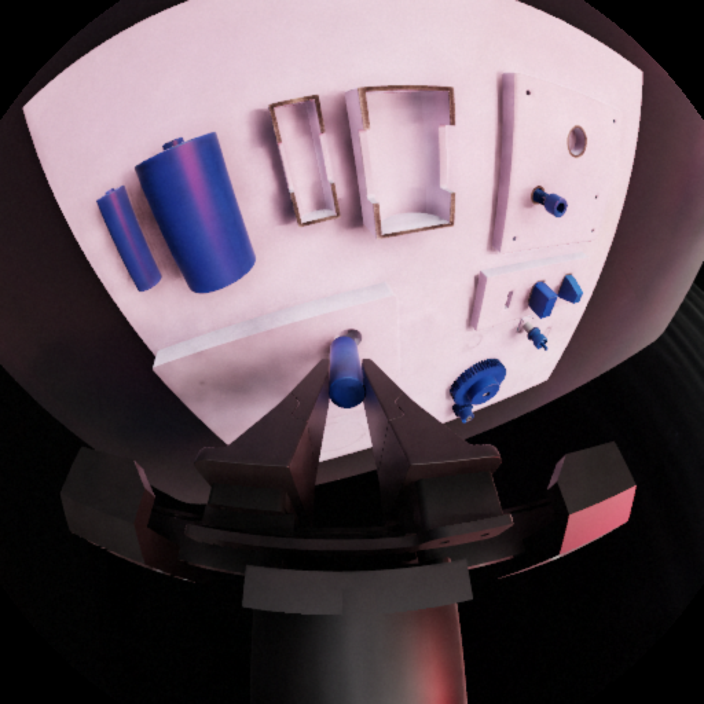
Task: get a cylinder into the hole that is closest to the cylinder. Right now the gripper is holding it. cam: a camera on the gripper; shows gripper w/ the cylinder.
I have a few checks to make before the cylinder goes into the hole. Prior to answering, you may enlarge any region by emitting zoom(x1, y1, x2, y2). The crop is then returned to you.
zoom(270, 300, 410, 440)
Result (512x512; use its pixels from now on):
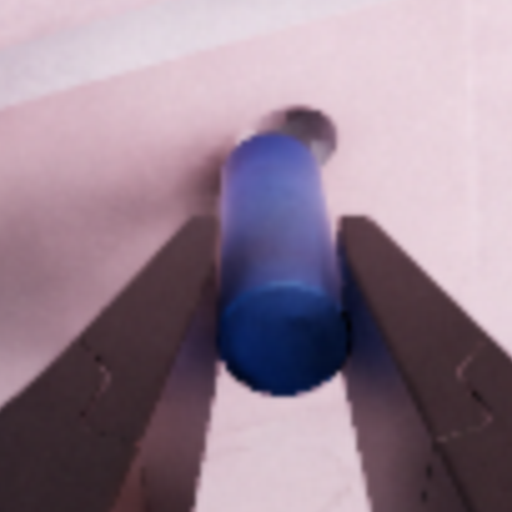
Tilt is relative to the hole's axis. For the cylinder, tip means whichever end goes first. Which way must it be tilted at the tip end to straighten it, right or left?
left
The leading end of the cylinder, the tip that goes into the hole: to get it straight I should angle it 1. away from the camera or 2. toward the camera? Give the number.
2
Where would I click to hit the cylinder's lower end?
[270, 178]
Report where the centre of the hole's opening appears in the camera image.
[287, 147]
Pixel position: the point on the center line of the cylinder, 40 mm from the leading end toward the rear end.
[281, 303]
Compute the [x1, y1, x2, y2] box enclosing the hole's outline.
[236, 107, 337, 184]
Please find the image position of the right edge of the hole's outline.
[337, 130]
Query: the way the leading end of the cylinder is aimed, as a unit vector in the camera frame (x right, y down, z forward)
[-0.06, -0.39, 0.92]
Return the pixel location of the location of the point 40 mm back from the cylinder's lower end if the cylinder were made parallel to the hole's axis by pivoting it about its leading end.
[341, 388]
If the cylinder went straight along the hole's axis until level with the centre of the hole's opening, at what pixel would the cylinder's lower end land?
[262, 152]
